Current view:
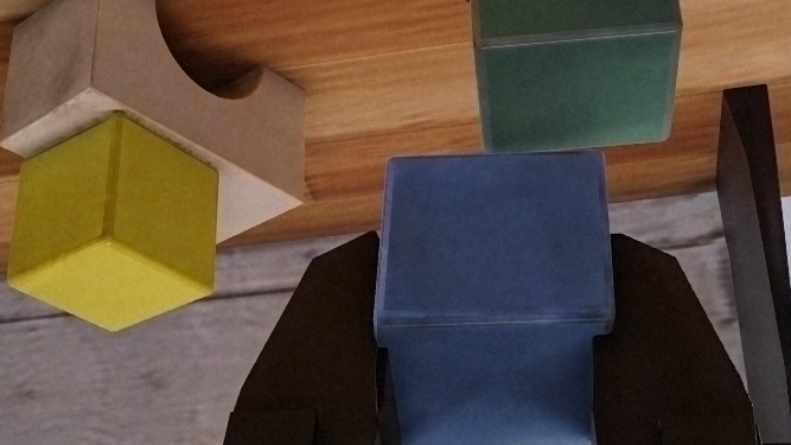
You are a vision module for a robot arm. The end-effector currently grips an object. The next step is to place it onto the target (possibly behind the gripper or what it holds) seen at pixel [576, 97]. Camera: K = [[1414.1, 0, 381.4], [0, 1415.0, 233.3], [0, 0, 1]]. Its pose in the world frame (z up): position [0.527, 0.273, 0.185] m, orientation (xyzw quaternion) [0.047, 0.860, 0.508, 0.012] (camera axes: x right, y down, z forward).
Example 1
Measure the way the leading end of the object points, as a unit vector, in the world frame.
[0.00, 0.24, -0.97]
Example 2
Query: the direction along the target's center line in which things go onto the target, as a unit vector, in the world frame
[0.00, 0.00, -1.00]
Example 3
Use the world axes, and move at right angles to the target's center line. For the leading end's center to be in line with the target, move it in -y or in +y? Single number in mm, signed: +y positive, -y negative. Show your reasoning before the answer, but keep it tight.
Move right ≈ 13.5 mm, along [-1.00, -0.05, 0.00]
Move away from the camera ≈ 0.1 mm, along [-0.05, 1.00, 0.00]
y: 13.5 × -0.05 + 0.1 × 1.0 = -0.6 mm
Final answer: -0.6
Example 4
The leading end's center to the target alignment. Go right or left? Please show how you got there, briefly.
Leading end at [493, 223], target at [576, 97]
Gap along the axis ≈ 19.7 mm
Pushed straight on, it lands at [484, 106]
Its miss has a component of 92.3 px left
Scale that way ≈ 6.85 px/mm
Offset = 92.3 / 6.85 = 13.5 mm
Final answer: Right
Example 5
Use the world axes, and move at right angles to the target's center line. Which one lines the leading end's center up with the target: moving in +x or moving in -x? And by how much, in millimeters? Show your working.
Move right ≈ 13.5 mm, along [-1.00, -0.05, 0.00]
Move away from the camera ≈ 0.1 mm, along [-0.05, 1.00, 0.00]
x: 13.5 × -1.0 + 0.1 × -0.05 = -13.5 mm
Final answer: 13.5 mm -x
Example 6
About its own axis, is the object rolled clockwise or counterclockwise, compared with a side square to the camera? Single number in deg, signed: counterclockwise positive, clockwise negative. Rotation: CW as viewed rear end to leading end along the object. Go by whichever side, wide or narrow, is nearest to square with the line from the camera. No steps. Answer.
-4
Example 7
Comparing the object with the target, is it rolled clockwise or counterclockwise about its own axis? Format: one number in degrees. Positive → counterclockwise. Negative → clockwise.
-3
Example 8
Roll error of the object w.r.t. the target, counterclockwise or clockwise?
Clockwise
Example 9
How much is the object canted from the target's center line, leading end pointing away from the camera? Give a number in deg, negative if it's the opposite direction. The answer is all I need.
+14
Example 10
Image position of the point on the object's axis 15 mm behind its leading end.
[499, 305]
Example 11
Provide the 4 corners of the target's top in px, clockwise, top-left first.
[473, 45], [686, 28], [668, 144], [480, 158]
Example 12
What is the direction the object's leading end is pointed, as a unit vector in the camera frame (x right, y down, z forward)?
[0.00, -0.73, 0.68]
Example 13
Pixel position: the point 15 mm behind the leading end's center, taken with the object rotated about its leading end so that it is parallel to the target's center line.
[500, 319]
